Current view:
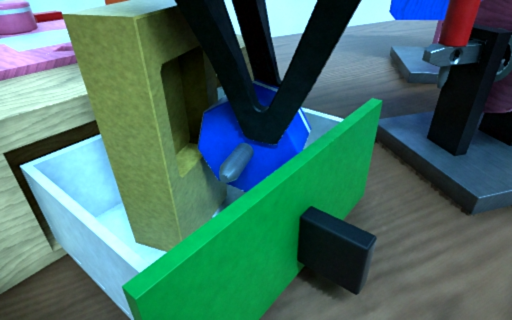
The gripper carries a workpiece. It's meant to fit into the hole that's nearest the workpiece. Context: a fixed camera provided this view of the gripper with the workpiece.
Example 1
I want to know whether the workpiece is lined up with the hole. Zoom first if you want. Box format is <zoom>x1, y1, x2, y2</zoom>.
<zoom>80, 0, 350, 270</zoom>
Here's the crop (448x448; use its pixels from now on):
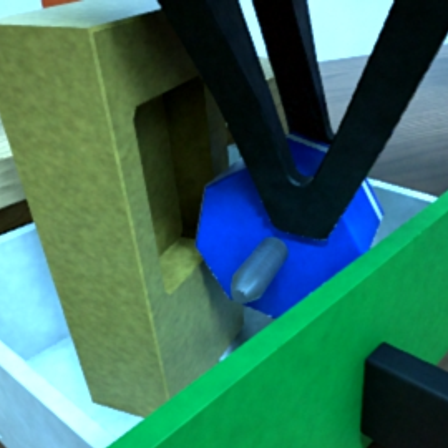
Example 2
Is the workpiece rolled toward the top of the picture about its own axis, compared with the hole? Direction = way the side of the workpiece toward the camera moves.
Yes
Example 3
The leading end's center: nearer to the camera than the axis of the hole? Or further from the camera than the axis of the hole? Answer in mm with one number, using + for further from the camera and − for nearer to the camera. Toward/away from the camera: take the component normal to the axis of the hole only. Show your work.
Leading end at (218, 200), hole at (184, 187)
Gap along the axis ≈ 3.2 mm
Pushed straight in, it lands at (208, 198)
Its miss has a component of 25.0 px further from the camera
Scale that way ≈ 1.81 px/mm
Offset = 25.0 / 1.81 = 13.8 mm
Answer: 13.8
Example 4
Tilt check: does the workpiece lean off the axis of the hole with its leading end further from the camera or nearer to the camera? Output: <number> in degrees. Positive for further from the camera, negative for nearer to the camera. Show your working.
If it were straight, the workpiece would be seen about 64° from end-on
It's seen about 72° from end-on
Its rear end leans 72 - 64 = 8° further from the camera, so its leading end points nearer to the camera
Answer: -8
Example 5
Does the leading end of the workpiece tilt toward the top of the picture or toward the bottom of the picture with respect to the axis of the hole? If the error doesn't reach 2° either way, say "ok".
Up
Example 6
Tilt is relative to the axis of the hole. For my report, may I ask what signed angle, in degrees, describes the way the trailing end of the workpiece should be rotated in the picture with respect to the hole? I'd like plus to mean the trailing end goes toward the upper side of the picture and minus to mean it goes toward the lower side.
+13°
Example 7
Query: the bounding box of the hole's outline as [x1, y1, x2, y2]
[131, 73, 220, 298]
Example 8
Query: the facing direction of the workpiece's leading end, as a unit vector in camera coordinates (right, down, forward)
[-0.92, -0.38, 0.14]
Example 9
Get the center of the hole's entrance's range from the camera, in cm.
14.2 cm
